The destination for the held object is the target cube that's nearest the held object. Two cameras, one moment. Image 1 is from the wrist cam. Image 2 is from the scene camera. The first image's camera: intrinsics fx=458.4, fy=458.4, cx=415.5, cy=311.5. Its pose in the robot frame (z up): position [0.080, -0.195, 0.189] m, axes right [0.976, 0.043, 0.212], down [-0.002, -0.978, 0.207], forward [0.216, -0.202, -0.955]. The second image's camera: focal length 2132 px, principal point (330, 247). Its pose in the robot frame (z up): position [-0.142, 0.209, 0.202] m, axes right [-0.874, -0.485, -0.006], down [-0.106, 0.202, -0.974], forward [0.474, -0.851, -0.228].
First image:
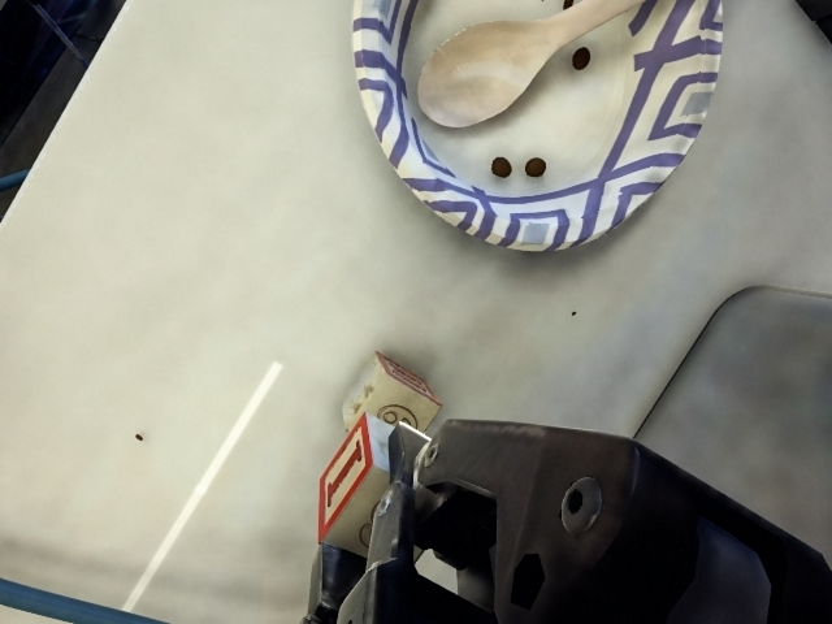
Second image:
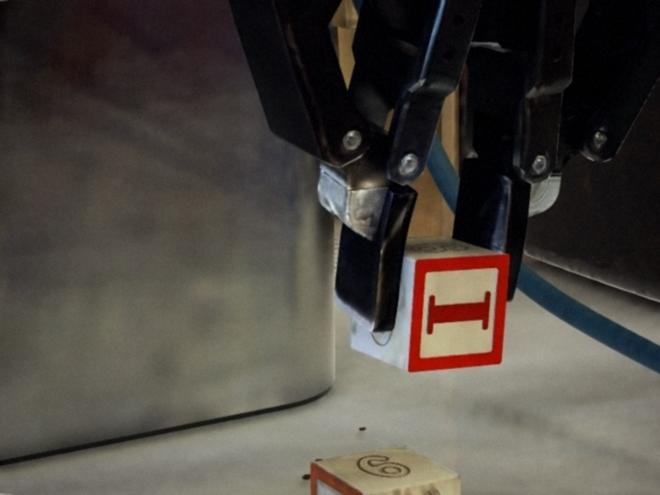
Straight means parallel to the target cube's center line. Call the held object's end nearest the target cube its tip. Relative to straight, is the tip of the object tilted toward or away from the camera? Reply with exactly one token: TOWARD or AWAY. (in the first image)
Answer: TOWARD
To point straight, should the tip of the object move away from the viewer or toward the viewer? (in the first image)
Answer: away
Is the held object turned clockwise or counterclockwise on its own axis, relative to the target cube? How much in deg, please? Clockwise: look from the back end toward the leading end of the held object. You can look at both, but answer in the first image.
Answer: 2° counterclockwise
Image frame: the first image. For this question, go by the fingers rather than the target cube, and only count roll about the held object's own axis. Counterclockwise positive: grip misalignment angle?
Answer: -2°
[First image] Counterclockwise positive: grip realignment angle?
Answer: +2°
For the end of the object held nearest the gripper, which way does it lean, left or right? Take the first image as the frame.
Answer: left
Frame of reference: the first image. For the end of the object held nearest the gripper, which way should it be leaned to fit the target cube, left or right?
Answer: right
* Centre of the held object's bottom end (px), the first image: (379, 462)
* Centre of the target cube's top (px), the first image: (395, 418)
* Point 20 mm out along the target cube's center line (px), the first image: (404, 441)
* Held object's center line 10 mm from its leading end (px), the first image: (382, 480)
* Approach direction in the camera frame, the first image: [-0.21, -0.21, 0.96]
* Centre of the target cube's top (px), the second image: (384, 468)
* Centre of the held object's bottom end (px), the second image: (424, 356)
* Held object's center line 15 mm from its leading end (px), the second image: (427, 300)
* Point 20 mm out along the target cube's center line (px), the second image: (384, 397)
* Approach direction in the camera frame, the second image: [0.01, 0.97, 0.23]
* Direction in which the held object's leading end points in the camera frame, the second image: [-0.05, 0.98, 0.17]
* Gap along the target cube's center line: 33.0 mm
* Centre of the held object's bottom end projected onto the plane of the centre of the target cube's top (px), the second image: (423, 473)
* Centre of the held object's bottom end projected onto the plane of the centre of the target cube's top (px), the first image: (368, 421)
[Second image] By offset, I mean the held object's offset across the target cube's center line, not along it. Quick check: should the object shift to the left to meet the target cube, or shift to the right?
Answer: It should shift to the left.
